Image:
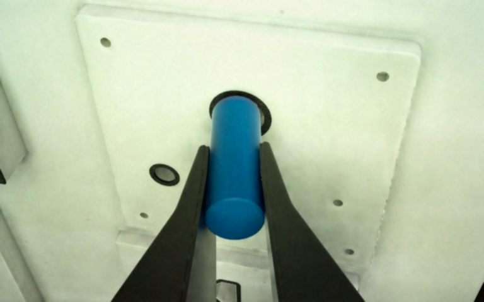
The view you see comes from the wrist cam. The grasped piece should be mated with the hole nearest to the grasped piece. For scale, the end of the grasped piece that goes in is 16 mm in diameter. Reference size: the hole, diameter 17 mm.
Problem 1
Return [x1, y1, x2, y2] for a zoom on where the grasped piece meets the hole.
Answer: [70, 42, 330, 302]
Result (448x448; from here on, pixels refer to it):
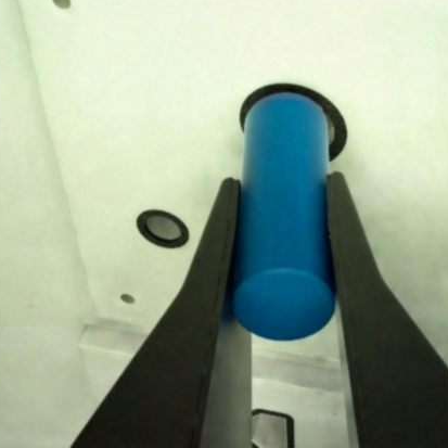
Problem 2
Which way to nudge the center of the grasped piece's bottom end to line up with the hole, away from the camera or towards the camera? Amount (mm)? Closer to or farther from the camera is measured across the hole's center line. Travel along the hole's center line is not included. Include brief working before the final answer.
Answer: Leading end at [286, 125], hole at [292, 127]
Gap along the axis ≈ 6.7 mm
Pushed straight in, it lands at [293, 104]
Its miss has a component of 22.3 px towards the camera
Scale that way ≈ 3.7 px/mm
Offset = 22.3 / 3.7 = 6.0 mm
Final answer: 6.0 mm away
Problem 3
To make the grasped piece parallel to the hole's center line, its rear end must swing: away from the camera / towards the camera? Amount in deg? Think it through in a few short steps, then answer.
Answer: Leading end at [286, 125]
30 mm back along its center line: [285, 227]
If it were straight, that would be at [245, 237]
The difference has a component of 18.5 px towards the camera
At about 3.82 px/mm, that's 18.5 / 3.82 = 4.8 mm
Its rear end leans asin(4.8 / 30) = 9° that way, so its leading end points away from the camera
Final answer: 9° away
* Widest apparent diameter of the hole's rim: 85 px
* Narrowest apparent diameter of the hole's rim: 62 px
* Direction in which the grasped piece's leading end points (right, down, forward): [0.00, -0.63, 0.78]
